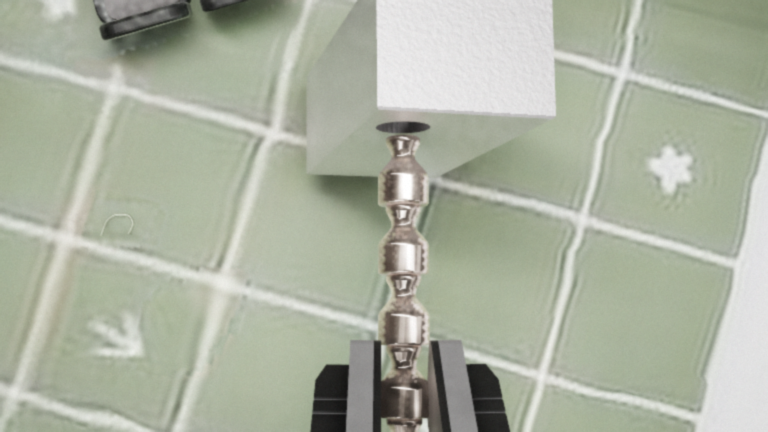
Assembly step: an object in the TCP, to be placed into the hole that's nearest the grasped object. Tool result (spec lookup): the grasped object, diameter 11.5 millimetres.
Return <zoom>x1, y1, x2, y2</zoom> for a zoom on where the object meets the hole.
<zoom>260, 70, 530, 340</zoom>
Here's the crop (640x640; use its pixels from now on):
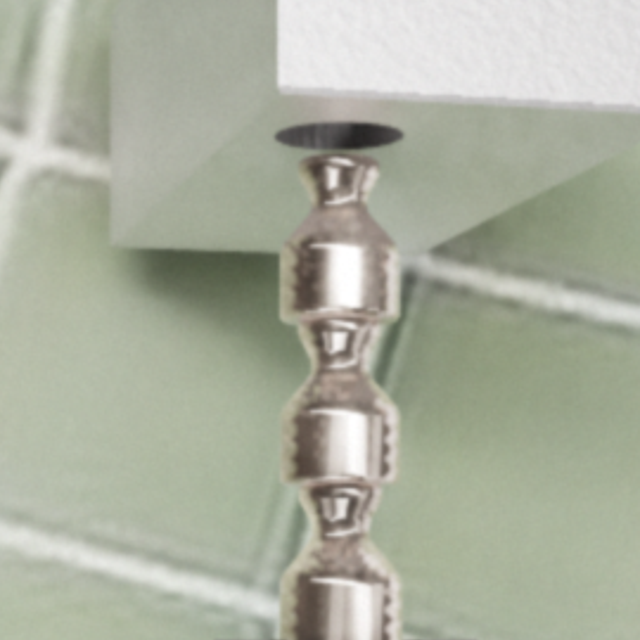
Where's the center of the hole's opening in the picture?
(339, 136)
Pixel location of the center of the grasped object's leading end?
(338, 160)
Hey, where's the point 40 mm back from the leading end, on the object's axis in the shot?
(340, 573)
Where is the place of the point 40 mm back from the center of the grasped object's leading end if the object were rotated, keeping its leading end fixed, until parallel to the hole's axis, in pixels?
(343, 573)
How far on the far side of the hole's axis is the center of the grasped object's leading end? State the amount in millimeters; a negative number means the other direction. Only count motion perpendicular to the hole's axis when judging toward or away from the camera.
5
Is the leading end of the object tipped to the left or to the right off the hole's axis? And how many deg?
0°
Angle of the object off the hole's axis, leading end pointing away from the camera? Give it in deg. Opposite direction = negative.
1
